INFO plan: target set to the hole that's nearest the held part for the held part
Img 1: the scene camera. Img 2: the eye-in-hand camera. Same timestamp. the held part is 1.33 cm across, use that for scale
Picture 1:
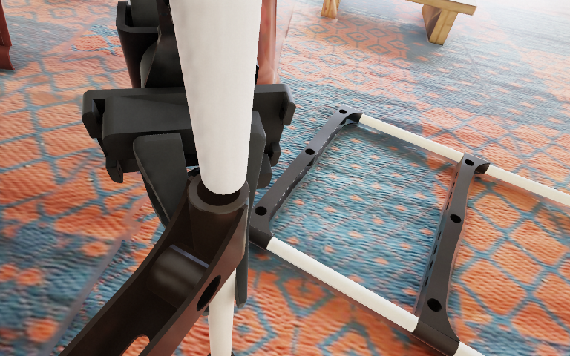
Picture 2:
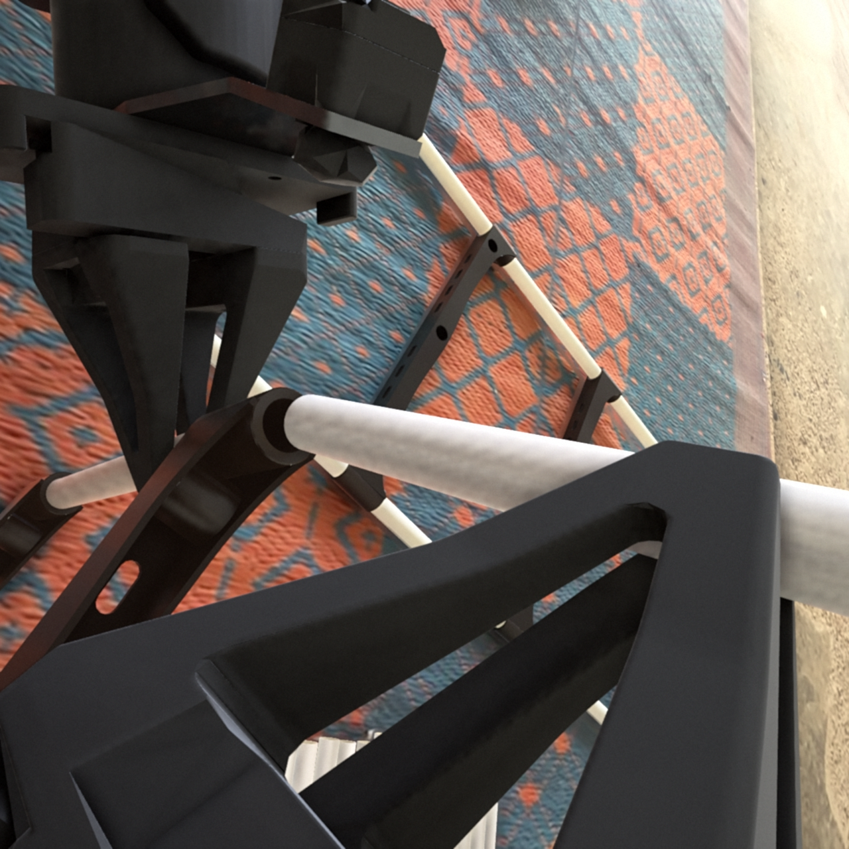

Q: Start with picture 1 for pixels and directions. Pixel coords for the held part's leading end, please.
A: (224, 174)
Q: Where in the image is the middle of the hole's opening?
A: (218, 189)
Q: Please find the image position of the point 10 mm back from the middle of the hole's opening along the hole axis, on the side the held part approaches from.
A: (218, 166)
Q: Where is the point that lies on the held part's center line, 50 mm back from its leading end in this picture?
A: (218, 38)
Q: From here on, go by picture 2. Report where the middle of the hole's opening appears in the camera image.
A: (287, 425)
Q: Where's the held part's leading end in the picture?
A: (309, 422)
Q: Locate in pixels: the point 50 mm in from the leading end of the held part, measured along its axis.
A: (454, 457)
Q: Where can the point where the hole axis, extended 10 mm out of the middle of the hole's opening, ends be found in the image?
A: (310, 418)
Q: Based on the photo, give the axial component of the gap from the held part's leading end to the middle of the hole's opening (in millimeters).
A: 7 mm
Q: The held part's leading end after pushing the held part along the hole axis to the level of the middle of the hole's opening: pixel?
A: (292, 427)
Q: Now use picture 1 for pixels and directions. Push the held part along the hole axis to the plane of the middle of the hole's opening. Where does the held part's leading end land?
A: (223, 190)
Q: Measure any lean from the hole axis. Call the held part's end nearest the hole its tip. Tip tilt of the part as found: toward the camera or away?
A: As found, the tip is tilted 17.4° away from the camera.
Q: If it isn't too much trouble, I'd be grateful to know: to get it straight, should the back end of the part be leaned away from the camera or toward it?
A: Away
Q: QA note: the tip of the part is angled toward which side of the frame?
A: Right
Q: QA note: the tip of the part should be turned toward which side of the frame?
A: Left
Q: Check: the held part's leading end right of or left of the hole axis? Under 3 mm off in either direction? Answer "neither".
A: neither
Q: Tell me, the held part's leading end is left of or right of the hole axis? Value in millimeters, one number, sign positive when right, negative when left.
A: 2
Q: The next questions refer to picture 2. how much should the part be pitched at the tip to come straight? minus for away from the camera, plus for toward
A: +7.4°
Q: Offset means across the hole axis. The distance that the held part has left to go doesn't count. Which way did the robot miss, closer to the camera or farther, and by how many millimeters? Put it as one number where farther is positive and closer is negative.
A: +1 mm
